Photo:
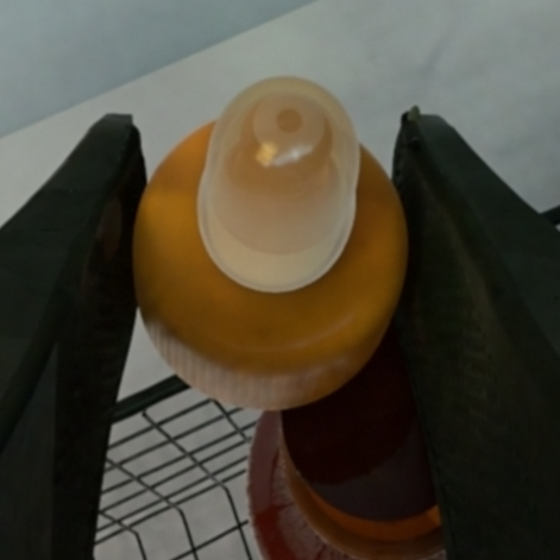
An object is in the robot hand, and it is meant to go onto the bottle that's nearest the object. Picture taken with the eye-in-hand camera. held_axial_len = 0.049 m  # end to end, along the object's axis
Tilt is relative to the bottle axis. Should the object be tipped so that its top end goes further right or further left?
left
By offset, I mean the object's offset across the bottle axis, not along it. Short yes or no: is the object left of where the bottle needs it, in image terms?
Yes
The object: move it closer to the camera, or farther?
Closer
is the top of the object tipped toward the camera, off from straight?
yes
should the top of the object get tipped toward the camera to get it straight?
no
